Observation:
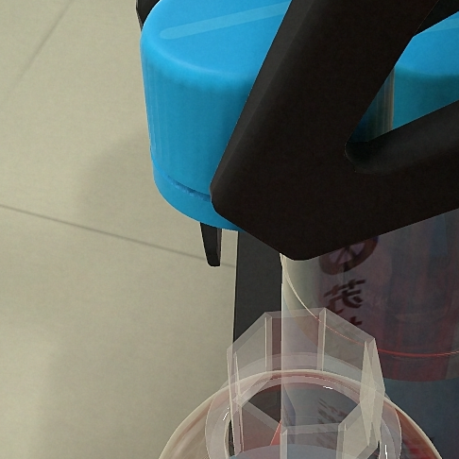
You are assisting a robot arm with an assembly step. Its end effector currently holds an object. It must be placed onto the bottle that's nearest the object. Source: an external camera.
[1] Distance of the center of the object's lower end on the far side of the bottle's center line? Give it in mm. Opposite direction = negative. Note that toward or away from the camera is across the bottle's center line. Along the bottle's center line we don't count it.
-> +3.2

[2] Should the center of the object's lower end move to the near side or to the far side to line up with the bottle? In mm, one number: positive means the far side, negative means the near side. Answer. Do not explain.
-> -3.2

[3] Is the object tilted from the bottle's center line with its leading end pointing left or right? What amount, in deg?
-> right, 1.8°

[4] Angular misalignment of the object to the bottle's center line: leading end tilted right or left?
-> right

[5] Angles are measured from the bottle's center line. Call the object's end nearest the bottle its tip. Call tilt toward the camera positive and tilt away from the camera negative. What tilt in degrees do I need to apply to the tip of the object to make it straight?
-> -10.7°

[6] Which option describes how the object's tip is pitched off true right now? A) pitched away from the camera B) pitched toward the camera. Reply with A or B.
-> B

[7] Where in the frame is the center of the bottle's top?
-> (303, 368)

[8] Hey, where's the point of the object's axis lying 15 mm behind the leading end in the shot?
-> (265, 54)

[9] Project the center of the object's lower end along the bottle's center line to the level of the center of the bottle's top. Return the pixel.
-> (271, 350)

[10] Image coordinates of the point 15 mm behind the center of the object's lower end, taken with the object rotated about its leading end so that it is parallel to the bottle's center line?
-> (269, 68)

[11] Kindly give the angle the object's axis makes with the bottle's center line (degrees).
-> 10.8°
